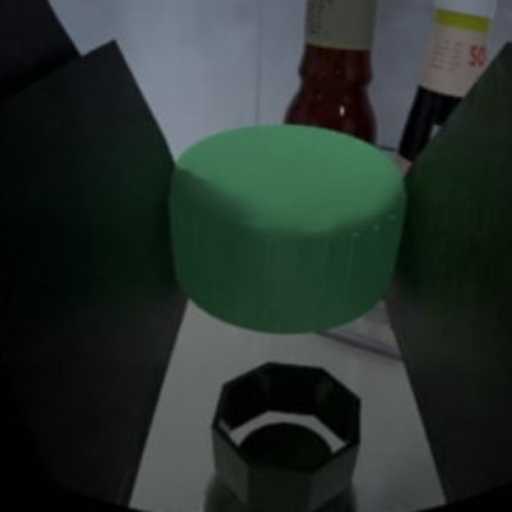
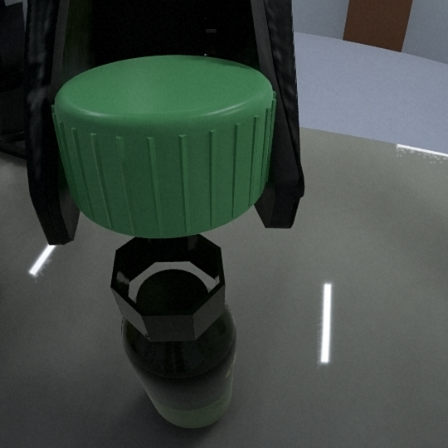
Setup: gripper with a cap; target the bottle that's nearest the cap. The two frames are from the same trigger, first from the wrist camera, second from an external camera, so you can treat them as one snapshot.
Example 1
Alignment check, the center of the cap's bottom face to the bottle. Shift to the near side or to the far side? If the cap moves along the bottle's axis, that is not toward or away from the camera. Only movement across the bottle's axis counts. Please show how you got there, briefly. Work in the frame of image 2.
Image 2: leading end at (167, 171), bottle at (167, 267)
Image 1: leading end at (283, 260), bottle at (288, 412)
Let g be the gap along the axis, d the offset away from image 2's camera, and s the offset to the right in image 2
s ≈ 2.6 mm
In image 2 it looks 17.4 mm out along the axis: 0.61 g + 0.79 d - 0.02 s = 17.4
In image 1 it looks 25.0 mm out along the axis: 0.68 g - 0.74 d - 0.05 s = 25.0
Solving: g = 33.1 mm, d = -3.5 mm
Answer: Far side
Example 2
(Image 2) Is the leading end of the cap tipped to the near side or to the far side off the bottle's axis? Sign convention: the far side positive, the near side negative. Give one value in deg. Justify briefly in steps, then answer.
Leading end at (167, 171)
10 mm back along its center line: (164, 121)
If it were straight, that would be at (164, 123)
The difference has a component of 2.1 px to the far side
At about 2.77 px/mm, that's 2.1 / 2.77 = 0.8 mm
Its upper end leans asin(0.8 / 10) = 5° that way, so its leading end points to the near side
Answer: -5
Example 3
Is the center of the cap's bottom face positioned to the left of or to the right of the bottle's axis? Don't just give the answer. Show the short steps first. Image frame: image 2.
Leading end at (167, 171), bottle at (167, 267)
Gap along the axis ≈ 33.3 mm
Pushed straight on, it lands at (178, 277)
Its miss has a component of 10.1 px right
Scale that way ≈ 3.88 px/mm
Offset = 10.1 / 3.88 = 2.6 mm
Answer: Right
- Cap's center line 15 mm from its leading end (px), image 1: (287, 181)
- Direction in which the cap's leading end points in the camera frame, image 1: [-0.06, 0.79, 0.61]
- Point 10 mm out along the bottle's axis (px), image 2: (163, 242)
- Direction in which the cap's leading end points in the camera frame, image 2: [-0.05, 0.85, 0.53]
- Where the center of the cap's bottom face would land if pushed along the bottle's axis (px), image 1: (276, 399)
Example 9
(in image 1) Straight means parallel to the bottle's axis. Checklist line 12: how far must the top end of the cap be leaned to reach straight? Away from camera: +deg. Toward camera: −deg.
4°
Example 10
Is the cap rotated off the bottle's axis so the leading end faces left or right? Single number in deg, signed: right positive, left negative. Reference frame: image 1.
0
